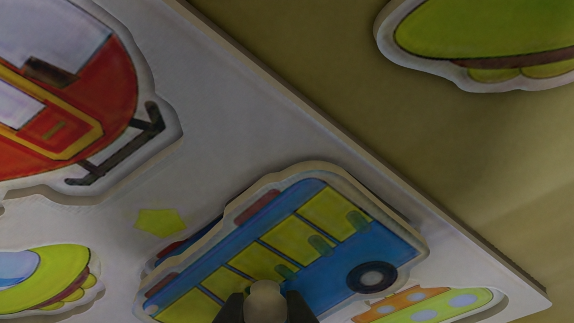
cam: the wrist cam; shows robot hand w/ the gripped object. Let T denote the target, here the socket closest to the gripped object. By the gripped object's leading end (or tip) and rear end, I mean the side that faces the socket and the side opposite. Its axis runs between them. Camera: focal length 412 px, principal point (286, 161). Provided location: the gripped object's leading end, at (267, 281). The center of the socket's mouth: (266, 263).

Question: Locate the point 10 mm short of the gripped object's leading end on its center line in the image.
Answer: (267, 314)

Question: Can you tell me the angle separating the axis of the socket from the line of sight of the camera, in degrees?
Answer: 59

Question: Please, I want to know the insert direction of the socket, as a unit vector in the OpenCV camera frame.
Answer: [-0.05, -0.71, 0.70]

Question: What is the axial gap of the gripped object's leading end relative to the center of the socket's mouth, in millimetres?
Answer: 7

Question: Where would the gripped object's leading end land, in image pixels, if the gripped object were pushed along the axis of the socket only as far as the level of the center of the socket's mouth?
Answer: (266, 258)

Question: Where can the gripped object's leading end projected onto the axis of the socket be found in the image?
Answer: (267, 286)

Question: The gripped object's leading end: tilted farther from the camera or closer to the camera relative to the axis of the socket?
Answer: Farther

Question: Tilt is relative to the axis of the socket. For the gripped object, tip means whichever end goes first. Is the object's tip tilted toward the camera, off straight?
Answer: No.

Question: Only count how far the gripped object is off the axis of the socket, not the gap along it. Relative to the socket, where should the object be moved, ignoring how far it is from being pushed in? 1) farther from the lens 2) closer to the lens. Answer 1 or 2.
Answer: 1

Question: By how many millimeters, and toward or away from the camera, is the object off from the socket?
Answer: 3 mm toward the camera.

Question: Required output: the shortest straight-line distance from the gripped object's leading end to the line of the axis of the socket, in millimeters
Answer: 3
